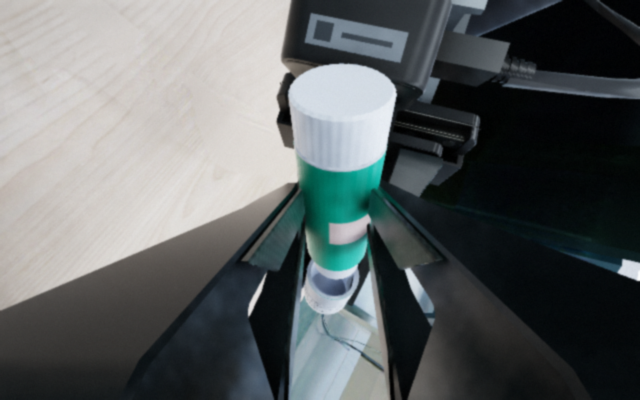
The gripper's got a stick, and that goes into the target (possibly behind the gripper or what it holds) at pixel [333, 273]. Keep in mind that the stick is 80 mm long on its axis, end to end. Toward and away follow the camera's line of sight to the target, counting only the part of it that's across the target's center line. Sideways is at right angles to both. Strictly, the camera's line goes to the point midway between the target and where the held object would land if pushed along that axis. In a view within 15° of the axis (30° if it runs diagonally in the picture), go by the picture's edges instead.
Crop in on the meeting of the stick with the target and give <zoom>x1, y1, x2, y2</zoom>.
<zoom>250, 140, 460, 350</zoom>
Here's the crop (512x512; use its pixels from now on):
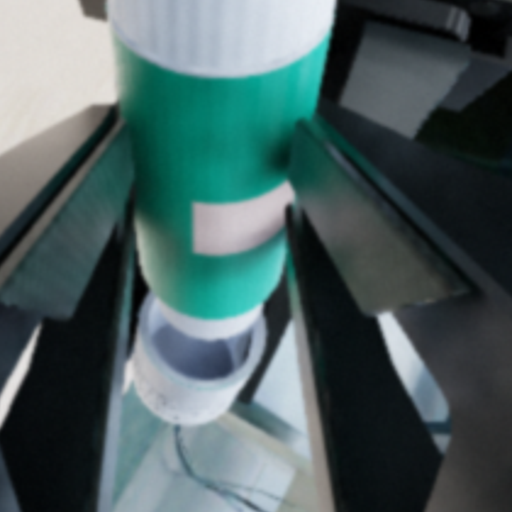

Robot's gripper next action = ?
Swing the stick's rear end 8 degrees right, pivoting on its leading end. Shift the stick 1 mm right and 3 mm toward the camera. Then slide it straight in.
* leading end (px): [210, 287]
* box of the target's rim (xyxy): [147, 272, 258, 380]
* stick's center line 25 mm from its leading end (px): [212, 211]
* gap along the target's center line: 11 mm
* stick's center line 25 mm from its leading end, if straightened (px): [233, 222]
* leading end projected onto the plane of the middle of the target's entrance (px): [202, 308]
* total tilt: 8 degrees
